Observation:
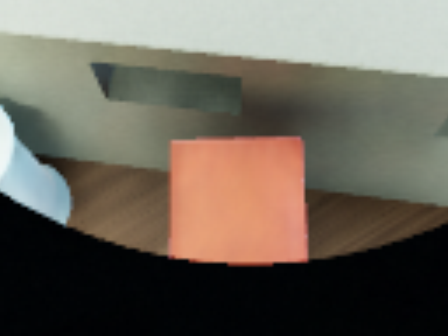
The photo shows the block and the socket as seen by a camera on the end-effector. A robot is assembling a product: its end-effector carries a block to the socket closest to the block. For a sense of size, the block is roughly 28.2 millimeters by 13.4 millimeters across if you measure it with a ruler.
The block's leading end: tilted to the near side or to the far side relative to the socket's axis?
near side
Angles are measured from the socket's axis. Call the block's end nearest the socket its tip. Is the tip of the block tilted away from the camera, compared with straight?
No
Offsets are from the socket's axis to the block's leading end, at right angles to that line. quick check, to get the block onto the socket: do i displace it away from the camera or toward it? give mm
toward the camera, 4 mm
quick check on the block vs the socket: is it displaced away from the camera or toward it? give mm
away from the camera, 4 mm
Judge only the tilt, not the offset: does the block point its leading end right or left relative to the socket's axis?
left
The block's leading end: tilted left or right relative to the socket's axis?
left
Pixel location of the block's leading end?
[235, 144]
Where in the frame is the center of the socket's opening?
[168, 89]
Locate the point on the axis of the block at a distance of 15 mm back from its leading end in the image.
[237, 211]
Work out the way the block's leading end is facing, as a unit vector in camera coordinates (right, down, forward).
[-0.01, -0.99, 0.17]
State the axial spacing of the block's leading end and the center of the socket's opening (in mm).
9
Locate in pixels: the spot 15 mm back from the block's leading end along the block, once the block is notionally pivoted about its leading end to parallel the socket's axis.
[226, 208]
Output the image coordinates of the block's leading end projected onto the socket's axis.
[161, 124]
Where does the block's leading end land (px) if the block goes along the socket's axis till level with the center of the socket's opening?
[240, 109]
